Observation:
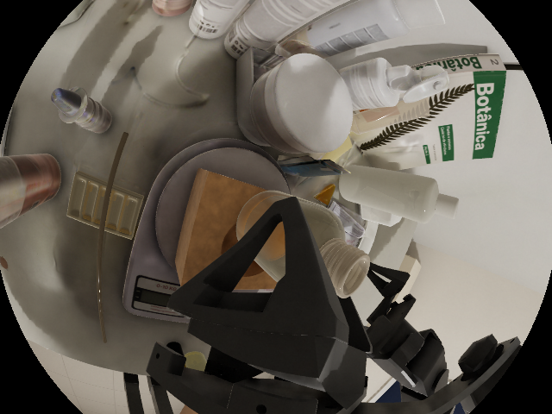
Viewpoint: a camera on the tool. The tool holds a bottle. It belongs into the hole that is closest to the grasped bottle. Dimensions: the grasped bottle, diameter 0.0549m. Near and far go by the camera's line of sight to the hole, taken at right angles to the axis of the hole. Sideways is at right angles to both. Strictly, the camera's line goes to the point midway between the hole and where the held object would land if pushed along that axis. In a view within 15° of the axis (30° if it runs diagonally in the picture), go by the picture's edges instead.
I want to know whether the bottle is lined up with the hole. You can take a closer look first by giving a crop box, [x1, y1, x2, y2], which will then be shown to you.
[170, 100, 400, 330]
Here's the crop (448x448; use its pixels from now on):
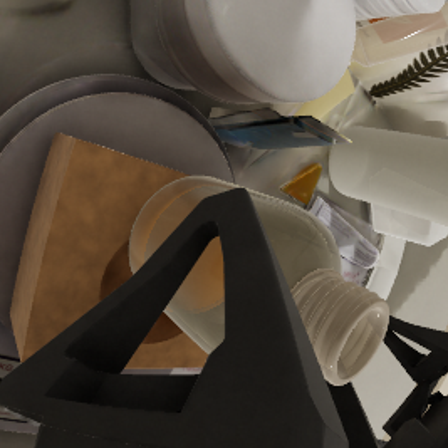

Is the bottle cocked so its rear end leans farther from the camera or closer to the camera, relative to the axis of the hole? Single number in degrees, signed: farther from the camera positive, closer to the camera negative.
1

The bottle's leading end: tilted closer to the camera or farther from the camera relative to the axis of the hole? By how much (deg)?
closer, 1°
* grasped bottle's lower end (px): [187, 240]
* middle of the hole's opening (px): [163, 287]
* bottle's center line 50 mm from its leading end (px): [269, 290]
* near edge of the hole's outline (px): [115, 253]
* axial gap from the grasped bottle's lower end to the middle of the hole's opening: 3 mm
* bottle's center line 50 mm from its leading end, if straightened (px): [269, 289]
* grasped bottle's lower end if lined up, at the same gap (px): [166, 289]
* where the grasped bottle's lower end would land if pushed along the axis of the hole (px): [184, 238]
